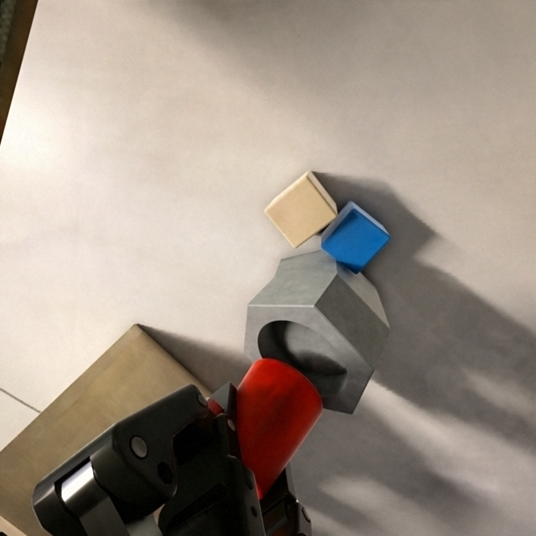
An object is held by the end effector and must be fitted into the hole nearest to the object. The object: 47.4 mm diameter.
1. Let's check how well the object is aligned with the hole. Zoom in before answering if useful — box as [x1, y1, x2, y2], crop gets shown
[180, 280, 370, 470]
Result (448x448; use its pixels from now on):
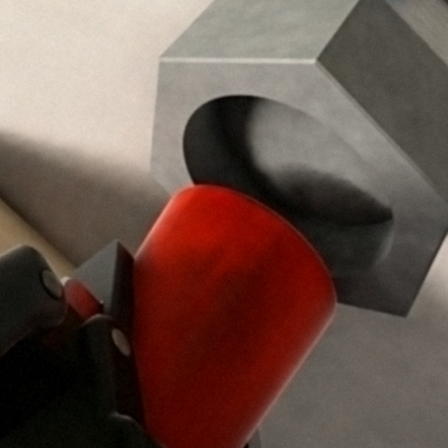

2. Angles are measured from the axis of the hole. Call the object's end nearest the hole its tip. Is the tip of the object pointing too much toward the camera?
Yes

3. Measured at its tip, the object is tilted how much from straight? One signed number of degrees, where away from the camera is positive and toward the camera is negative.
-3°
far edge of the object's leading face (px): [226, 292]
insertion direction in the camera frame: [0.51, -0.49, 0.71]
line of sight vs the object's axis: 61 degrees
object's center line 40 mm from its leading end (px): [156, 396]

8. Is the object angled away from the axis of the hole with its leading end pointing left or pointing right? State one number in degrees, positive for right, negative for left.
1
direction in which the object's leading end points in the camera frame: [0.54, -0.51, 0.67]
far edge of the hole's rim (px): [247, 244]
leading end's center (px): [250, 255]

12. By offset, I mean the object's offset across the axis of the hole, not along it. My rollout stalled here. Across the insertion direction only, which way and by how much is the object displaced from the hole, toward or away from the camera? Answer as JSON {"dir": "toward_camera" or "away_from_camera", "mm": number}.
{"dir": "away_from_camera", "mm": 25}
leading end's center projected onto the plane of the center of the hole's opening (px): [256, 246]
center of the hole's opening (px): [281, 189]
